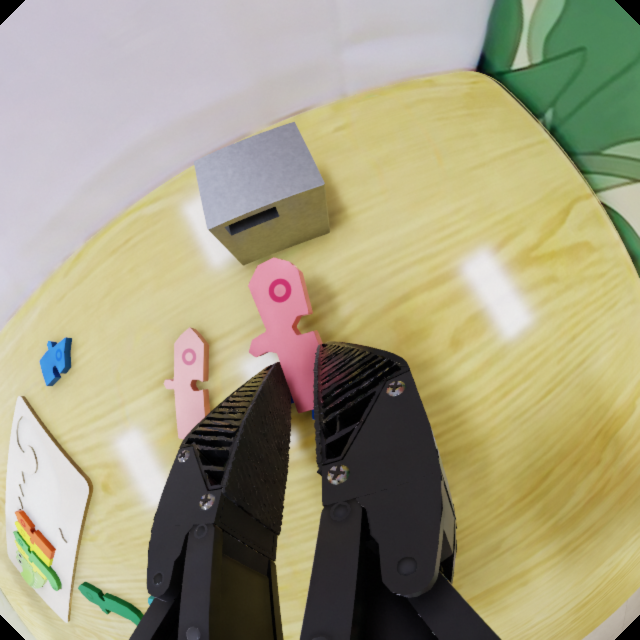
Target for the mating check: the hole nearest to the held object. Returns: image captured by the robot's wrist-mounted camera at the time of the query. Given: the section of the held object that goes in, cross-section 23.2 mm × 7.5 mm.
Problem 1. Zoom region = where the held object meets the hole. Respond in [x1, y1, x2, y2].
[140, 140, 420, 420]
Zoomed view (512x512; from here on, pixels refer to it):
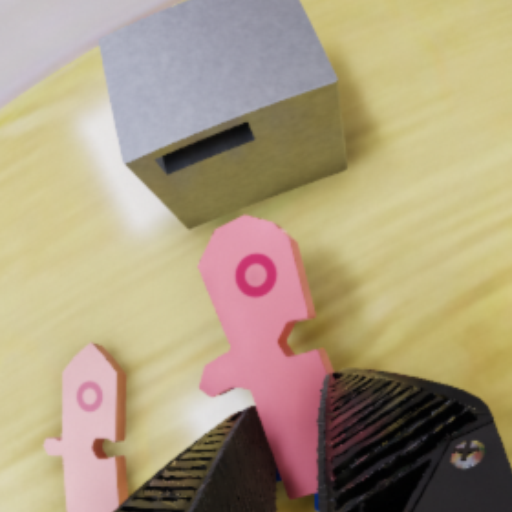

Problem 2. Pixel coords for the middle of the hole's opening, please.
[205, 148]

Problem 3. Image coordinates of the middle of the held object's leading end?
[236, 223]

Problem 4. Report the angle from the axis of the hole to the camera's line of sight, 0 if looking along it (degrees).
58 degrees

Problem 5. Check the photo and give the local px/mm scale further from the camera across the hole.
2.0

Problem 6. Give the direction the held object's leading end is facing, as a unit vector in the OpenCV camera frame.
[-0.34, -0.94, 0.06]

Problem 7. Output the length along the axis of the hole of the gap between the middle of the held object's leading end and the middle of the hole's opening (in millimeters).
24 mm

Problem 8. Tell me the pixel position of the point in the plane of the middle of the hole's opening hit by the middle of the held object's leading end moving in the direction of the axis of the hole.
[210, 143]

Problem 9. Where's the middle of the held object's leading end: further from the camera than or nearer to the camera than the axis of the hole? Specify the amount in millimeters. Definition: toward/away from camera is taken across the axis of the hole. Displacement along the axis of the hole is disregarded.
nearer, 2 mm

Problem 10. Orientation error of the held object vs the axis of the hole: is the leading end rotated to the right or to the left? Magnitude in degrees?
left, 1 degree

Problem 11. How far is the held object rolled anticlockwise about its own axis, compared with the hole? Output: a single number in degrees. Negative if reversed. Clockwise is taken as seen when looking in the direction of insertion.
10

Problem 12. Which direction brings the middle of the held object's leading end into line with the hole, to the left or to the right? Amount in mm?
left, 2 mm

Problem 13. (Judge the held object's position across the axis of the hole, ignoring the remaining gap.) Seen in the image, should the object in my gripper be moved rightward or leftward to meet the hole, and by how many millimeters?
Leftward, 2 mm

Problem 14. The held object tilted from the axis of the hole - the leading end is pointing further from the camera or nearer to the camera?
nearer

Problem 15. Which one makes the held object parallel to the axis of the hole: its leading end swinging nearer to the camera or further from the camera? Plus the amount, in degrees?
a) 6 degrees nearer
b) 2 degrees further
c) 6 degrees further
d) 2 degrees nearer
c
